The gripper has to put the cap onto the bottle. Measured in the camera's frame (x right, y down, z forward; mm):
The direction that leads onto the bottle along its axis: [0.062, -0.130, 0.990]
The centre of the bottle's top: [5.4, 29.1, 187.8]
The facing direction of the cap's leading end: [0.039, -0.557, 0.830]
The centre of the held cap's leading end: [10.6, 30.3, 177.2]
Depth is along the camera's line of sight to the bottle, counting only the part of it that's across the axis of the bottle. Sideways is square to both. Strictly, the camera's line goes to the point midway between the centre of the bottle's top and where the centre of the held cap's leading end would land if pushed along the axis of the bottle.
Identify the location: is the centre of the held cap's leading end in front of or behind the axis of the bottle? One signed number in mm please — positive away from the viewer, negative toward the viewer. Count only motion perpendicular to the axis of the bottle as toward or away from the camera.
-0.6
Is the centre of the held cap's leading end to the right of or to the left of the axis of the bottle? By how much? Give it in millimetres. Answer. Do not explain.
right, 5.9 mm
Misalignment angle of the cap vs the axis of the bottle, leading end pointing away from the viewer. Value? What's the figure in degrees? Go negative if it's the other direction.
-26
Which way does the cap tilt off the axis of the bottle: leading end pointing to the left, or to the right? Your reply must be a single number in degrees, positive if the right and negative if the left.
-2
